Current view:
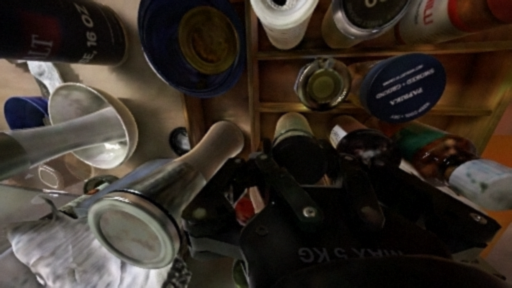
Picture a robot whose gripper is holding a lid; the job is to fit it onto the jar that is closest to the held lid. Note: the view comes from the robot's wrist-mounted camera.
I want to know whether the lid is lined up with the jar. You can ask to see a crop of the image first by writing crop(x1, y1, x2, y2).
crop(250, 110, 350, 210)
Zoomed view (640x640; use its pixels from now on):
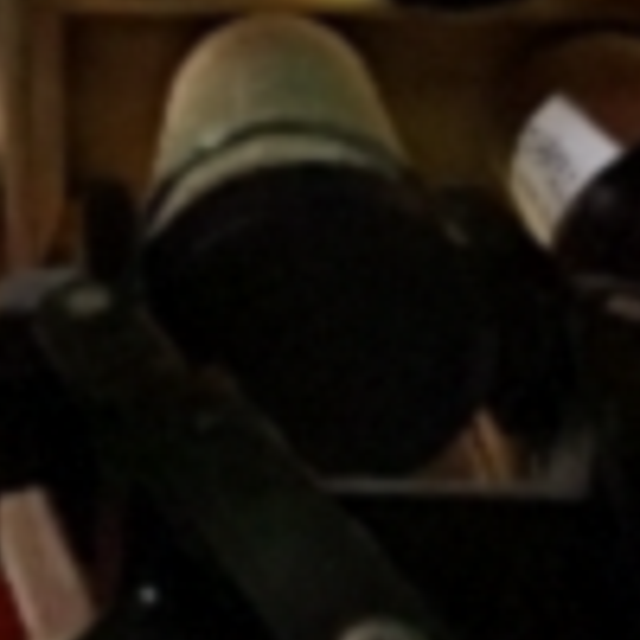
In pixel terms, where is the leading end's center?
(294, 319)
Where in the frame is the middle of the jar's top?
(288, 292)
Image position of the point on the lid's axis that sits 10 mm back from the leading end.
(309, 359)
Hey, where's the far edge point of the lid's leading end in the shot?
(305, 454)
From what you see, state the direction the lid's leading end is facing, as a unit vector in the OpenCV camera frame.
[0.01, -0.46, 0.89]
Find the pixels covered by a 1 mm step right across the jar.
6.8
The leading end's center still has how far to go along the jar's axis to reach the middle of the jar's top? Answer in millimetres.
8.1 mm
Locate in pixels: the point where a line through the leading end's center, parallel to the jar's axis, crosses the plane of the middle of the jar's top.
(292, 294)
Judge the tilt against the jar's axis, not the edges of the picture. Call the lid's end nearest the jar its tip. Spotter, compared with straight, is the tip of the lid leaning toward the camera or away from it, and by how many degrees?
Toward the camera, 7°
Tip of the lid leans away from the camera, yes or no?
No
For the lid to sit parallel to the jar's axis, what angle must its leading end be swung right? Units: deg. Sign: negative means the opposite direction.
8
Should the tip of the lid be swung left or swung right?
It should be swung right.
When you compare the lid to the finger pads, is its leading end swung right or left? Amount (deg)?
0 degrees
